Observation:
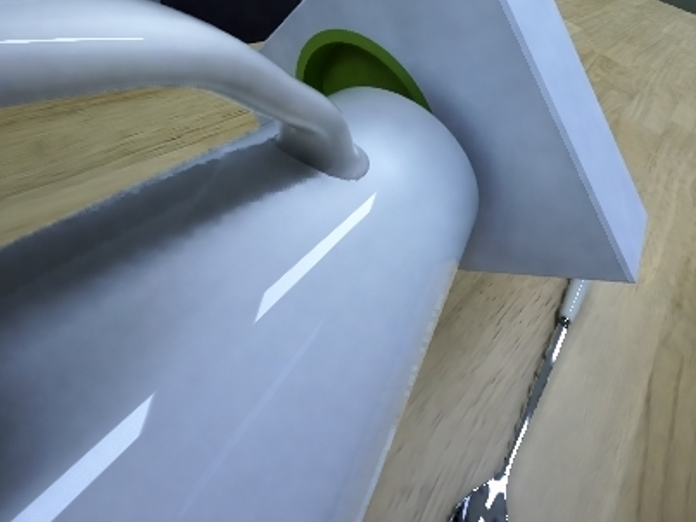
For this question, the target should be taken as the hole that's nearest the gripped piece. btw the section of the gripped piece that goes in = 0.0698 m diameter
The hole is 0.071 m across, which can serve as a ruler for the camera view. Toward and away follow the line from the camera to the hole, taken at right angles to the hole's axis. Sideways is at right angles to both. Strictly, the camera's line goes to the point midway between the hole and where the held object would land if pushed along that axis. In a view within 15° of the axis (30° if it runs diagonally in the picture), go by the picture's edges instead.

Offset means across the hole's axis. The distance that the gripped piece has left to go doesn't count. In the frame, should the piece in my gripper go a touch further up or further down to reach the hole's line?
up
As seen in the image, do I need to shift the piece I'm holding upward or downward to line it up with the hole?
upward
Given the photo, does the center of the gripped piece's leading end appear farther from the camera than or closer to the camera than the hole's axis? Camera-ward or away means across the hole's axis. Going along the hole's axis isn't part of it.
closer
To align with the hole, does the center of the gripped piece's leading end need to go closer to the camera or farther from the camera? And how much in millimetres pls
12.4 mm farther
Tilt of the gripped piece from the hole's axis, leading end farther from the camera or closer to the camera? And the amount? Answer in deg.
8 degrees farther
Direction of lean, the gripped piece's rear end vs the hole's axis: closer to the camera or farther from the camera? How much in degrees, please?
8 degrees closer
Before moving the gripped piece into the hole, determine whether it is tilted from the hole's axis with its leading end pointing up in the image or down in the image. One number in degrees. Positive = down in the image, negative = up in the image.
-6
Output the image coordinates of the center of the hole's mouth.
[361, 129]
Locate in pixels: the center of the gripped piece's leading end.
[390, 173]
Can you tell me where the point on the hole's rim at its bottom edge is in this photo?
[410, 202]
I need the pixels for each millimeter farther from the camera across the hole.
1.4
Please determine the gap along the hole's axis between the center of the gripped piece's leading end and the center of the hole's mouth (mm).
8.4
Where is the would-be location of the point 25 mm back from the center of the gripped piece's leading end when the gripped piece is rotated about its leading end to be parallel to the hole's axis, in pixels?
[334, 217]
